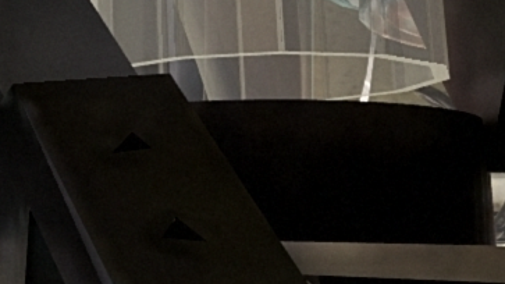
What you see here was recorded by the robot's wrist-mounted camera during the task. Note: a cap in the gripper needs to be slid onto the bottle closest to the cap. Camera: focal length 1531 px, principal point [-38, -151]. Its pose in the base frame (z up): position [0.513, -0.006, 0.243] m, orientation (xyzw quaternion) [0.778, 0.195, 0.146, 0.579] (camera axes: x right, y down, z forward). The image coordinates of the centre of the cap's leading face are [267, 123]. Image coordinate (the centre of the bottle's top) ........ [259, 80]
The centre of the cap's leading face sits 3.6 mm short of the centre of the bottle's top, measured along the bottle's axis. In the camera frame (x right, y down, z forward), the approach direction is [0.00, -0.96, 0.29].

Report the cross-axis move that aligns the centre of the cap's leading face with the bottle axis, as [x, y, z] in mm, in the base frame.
[-3.2, 3.2, 0.0]
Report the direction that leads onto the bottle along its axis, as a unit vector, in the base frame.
[0.00, 0.00, -1.00]
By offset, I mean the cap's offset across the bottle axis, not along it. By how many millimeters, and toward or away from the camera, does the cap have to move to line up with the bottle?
4.5 mm toward the camera.
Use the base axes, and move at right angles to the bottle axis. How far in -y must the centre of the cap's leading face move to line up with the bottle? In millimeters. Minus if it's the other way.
-3.2
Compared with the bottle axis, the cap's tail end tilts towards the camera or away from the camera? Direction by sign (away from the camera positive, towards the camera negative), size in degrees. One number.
1
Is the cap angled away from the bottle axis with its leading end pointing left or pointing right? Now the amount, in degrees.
Right, 1 deg
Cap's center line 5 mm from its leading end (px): [268, 175]
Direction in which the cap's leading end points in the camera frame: [0.02, -0.96, 0.27]
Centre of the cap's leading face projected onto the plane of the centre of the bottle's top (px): [264, 87]
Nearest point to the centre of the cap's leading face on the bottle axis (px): [261, 118]
